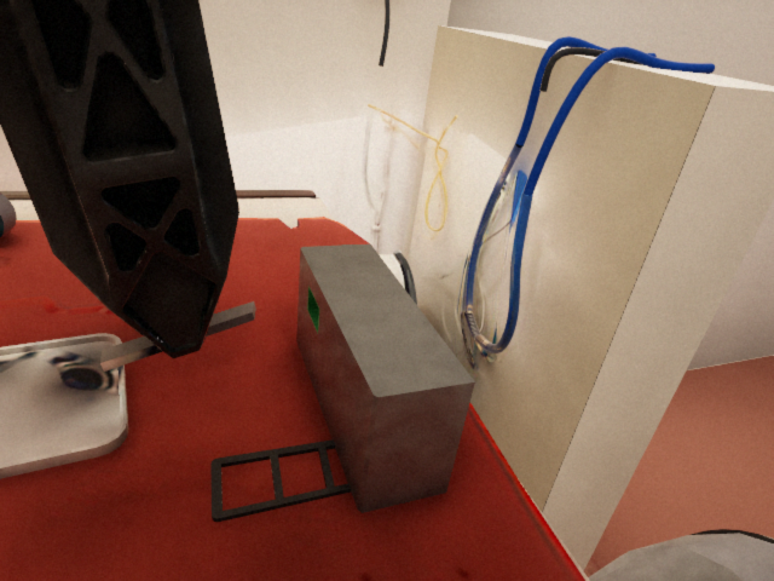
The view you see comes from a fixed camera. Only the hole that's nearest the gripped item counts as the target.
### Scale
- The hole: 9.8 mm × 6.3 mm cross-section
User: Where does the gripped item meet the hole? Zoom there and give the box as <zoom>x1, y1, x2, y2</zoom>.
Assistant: <zoom>50, 170, 360, 480</zoom>
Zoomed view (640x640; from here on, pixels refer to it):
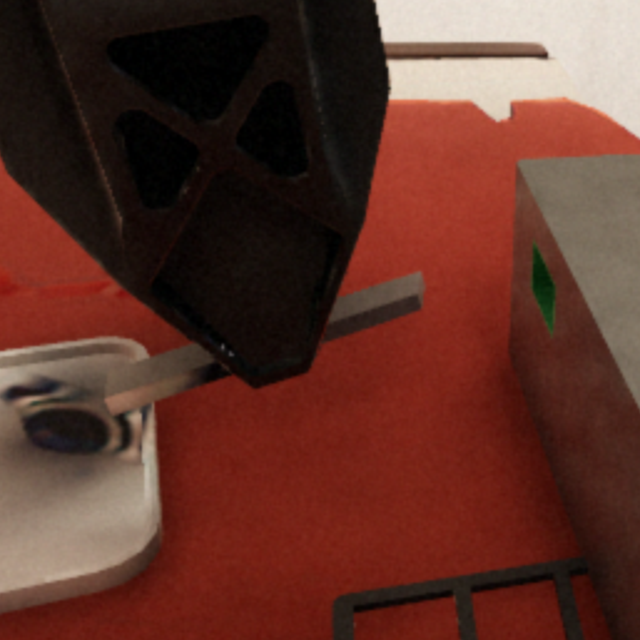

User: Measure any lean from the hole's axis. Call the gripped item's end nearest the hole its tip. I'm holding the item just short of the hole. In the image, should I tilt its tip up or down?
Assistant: Down

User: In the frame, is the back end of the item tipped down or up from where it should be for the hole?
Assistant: down

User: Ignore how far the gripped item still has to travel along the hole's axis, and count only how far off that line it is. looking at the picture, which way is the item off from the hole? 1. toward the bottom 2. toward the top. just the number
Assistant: 2

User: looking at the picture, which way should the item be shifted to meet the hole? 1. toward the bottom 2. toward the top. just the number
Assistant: 1

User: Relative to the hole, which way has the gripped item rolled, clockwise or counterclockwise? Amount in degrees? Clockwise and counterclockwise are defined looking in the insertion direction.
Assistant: Counterclockwise, 9.4 degrees

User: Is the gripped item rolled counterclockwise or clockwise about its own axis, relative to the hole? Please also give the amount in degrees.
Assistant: Counterclockwise, 9.4 degrees

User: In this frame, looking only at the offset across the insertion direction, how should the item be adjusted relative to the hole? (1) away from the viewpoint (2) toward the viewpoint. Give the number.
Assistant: 1

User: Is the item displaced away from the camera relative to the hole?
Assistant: No

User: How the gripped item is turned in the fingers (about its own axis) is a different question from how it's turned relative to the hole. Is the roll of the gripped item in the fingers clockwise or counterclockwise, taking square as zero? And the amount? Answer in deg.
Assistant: Counterclockwise, 5.8 degrees
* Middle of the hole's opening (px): [542, 287]
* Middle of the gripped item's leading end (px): [428, 286]
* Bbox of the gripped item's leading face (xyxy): [420, 270, 436, 302]
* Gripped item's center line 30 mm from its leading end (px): [120, 387]
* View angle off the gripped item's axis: 82.5 degrees
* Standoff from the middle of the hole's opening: 13.0 mm
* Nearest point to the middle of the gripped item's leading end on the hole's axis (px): [424, 297]
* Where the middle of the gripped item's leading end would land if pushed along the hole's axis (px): [550, 276]
